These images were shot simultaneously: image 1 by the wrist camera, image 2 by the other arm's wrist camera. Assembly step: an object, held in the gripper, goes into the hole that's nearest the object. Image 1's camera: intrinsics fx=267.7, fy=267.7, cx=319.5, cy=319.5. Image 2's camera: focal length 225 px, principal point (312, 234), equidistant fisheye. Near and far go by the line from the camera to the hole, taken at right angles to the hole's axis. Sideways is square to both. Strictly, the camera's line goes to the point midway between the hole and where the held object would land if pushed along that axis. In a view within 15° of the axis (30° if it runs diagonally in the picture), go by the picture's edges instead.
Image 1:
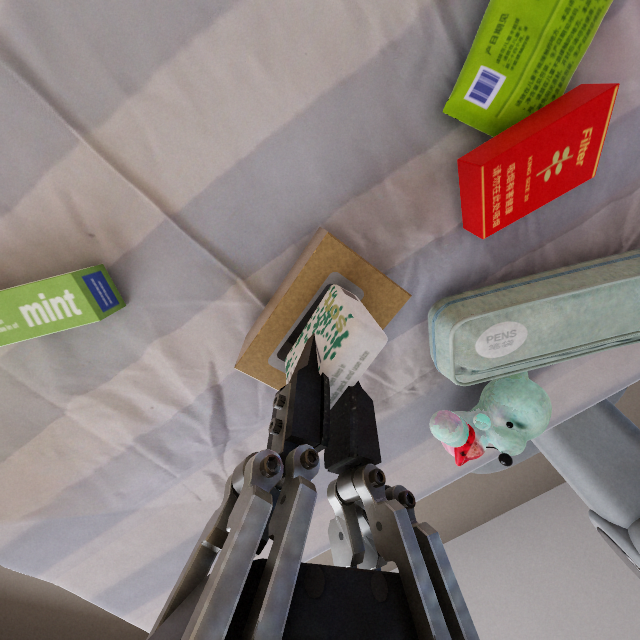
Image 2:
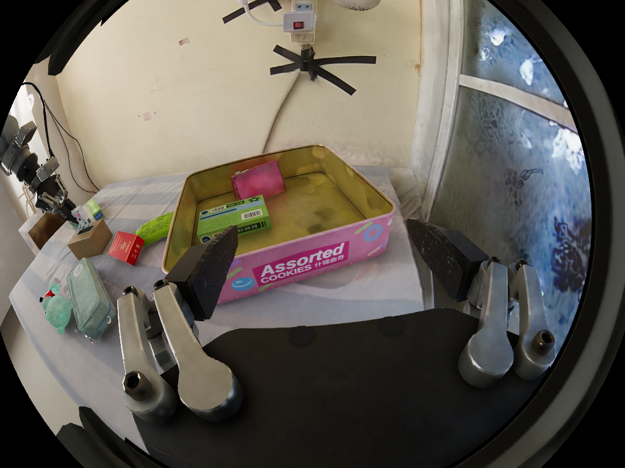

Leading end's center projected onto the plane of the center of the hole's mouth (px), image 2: (86, 229)
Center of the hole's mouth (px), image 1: (314, 329)
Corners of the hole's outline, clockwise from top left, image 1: (329, 281), (356, 300), (301, 370), (274, 356)
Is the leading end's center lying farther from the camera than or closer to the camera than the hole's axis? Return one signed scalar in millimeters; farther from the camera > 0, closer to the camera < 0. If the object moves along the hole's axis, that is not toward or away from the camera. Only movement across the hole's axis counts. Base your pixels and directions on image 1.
-3
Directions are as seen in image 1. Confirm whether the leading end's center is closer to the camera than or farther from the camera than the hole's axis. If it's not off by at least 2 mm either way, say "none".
Closer
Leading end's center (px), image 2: (84, 227)
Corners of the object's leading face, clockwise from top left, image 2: (79, 227), (92, 221), (89, 226), (76, 232)
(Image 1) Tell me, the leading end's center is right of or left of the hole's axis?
Right
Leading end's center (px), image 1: (319, 328)
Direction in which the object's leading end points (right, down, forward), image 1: [-0.15, -0.44, 0.89]
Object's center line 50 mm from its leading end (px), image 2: (72, 211)
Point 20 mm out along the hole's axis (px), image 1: (317, 343)
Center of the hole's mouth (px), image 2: (84, 230)
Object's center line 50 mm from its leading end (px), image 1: (336, 383)
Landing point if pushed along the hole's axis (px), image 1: (318, 323)
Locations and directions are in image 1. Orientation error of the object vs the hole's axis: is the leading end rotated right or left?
Left
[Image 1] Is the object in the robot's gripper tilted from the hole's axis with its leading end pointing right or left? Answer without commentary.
Left
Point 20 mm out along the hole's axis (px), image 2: (80, 223)
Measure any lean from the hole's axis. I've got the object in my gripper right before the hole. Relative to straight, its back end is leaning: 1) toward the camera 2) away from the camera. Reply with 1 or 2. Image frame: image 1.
2
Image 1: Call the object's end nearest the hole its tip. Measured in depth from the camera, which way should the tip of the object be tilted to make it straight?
Away from the camera
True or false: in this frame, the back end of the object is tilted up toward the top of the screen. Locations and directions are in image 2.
False
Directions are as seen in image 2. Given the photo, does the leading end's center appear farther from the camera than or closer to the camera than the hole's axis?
Closer
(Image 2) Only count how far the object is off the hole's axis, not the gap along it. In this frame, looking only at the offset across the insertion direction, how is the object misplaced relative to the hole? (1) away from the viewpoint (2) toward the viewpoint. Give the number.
2
